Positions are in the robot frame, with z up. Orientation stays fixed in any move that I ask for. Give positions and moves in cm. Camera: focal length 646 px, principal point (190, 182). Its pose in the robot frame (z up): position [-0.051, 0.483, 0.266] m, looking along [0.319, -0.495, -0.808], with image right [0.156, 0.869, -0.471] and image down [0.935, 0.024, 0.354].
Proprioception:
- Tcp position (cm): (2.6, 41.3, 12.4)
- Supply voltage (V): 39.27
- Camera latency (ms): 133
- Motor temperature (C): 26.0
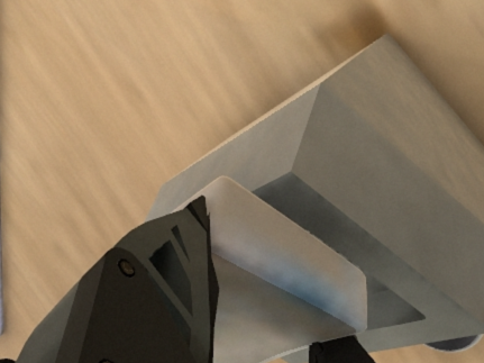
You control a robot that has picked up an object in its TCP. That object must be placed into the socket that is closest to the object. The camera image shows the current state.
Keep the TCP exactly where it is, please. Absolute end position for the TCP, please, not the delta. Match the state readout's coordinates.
(2.6, 41.3, 12.4)
